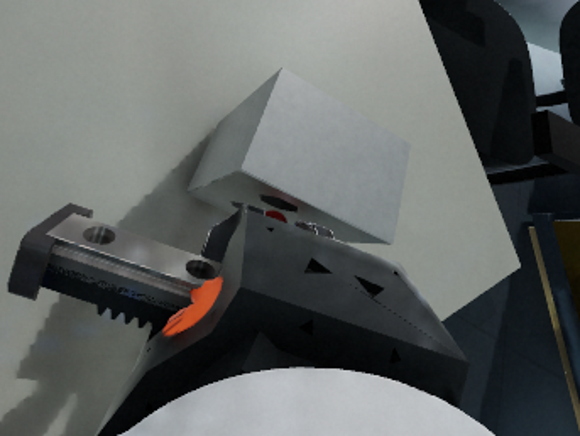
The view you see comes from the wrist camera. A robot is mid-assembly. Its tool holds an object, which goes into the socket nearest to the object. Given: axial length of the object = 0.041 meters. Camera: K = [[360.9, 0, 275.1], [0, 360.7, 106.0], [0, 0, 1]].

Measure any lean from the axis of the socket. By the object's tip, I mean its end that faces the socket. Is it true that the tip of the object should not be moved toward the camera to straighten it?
No

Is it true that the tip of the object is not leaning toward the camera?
Yes
